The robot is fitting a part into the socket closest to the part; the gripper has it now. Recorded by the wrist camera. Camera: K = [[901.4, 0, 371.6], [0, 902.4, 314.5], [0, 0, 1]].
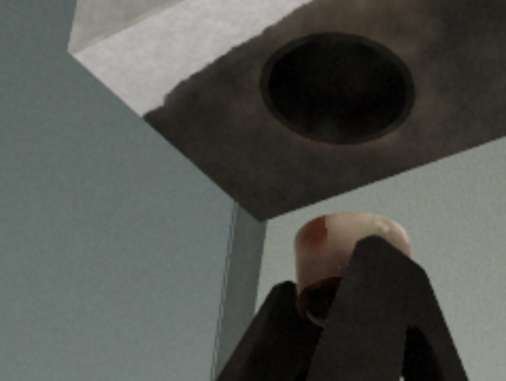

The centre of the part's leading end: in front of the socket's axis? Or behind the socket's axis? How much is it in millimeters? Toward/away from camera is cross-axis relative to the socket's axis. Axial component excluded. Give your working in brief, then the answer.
Leading end at (352, 241), socket at (338, 92)
Gap along the axis ≈ 24.4 mm
Pushed straight in, it lands at (350, 130)
Its miss has a component of 37.4 px away from the viewer
Scale that way ≈ 3.88 px/mm
Offset = 37.4 / 3.88 = 9.6 mm
Answer: 9.6 mm behind
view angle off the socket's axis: 47 degrees
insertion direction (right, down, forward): [-0.02, -0.87, 0.49]
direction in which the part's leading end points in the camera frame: [-0.04, -0.90, 0.43]
